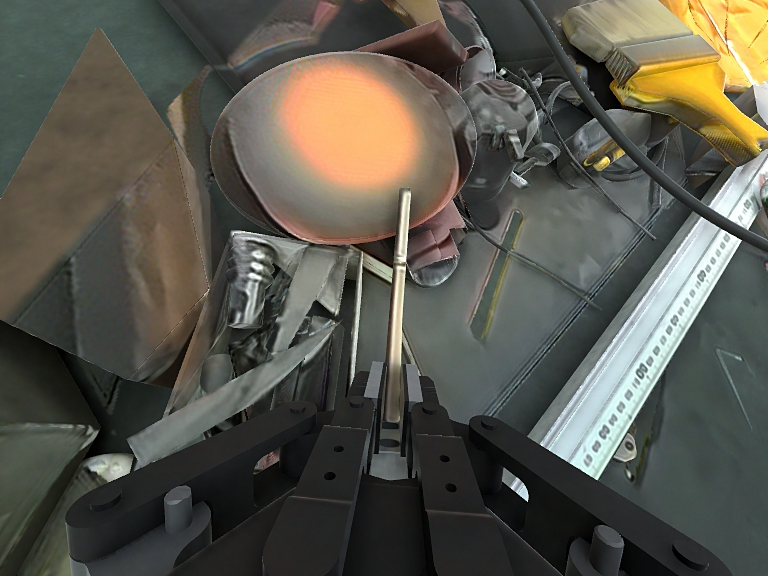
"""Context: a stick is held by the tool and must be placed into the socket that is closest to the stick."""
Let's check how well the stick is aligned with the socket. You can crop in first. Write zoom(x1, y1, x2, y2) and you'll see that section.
zoom(350, 360, 450, 460)
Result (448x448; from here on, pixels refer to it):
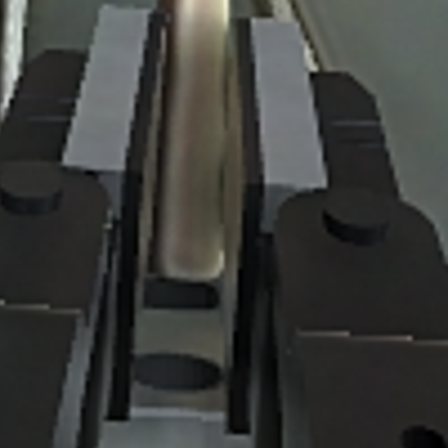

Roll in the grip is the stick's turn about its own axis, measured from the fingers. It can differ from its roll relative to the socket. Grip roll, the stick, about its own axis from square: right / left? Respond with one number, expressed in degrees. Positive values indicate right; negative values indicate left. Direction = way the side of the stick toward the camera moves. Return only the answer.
-7

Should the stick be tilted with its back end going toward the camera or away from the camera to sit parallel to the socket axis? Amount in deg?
toward, 4 degrees

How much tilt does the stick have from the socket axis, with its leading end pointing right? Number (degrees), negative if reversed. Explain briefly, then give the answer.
Leading end at [179, 274]
20 mm back along its center line: [192, 74]
If it were straight, that would be at [192, 76]
The difference has a component of 0.2 px right
At about 9.57 px/mm, that's 0.2 / 9.57 = 0.0 mm
Its back end leans asin(0.0 / 20) = 0° that way
So: 0

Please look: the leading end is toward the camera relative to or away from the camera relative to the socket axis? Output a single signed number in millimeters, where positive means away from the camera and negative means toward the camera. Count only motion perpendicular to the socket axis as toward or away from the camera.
-1.8
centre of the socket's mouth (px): [161, 294]
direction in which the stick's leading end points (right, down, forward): [-0.07, 0.98, -0.17]
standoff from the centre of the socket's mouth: 2.7 mm
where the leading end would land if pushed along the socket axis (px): [177, 301]
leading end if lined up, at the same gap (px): [163, 268]
